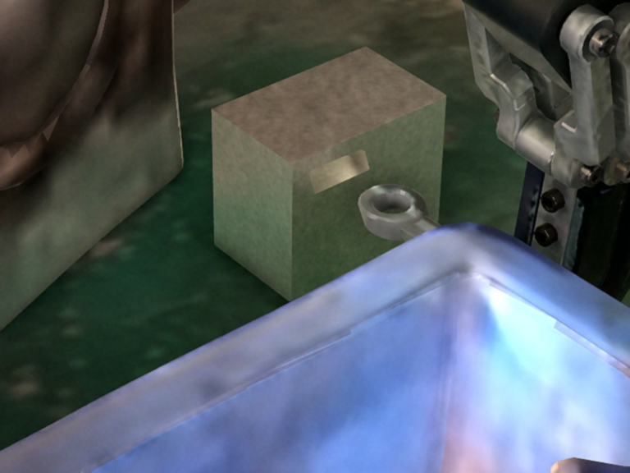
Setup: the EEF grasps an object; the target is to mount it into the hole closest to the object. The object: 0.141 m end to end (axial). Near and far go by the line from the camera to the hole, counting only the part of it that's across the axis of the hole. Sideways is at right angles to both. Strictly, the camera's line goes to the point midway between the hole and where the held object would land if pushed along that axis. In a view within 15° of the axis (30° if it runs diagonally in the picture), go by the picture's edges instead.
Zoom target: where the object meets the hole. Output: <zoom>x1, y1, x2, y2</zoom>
<zoom>270, 60, 440, 230</zoom>
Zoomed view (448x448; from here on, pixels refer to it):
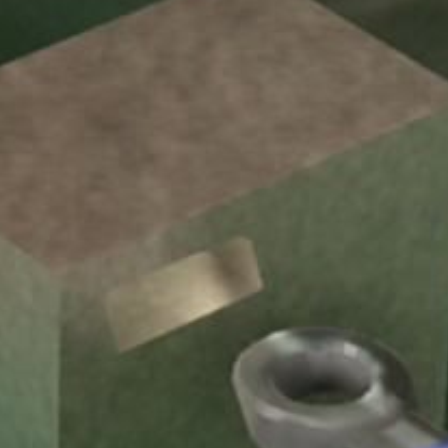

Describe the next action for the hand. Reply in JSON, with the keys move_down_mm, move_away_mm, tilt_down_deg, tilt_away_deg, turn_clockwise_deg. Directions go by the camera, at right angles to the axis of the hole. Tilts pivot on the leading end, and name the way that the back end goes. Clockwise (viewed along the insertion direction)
{"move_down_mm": -0.9, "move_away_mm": -5.6, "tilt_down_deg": 1, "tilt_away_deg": -1, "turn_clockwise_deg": 0}
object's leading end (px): [266, 356]
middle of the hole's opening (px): [185, 290]
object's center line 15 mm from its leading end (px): [366, 422]
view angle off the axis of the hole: 51 deg
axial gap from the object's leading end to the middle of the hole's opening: 9.2 mm
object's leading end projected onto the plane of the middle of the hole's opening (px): [208, 316]
